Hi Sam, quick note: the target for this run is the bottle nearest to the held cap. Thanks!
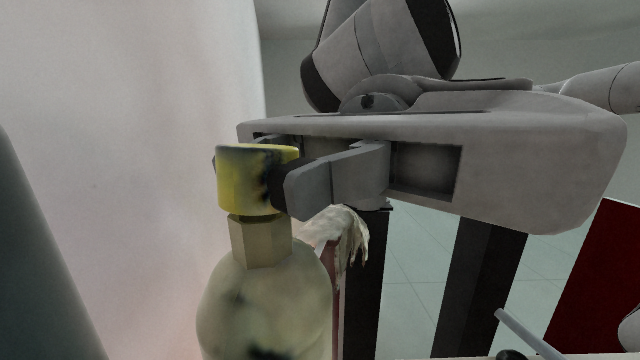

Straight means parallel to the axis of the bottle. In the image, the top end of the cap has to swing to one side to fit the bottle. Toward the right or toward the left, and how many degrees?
Toward the left, 4°

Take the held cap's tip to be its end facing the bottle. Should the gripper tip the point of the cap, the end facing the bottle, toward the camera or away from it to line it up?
Away from it
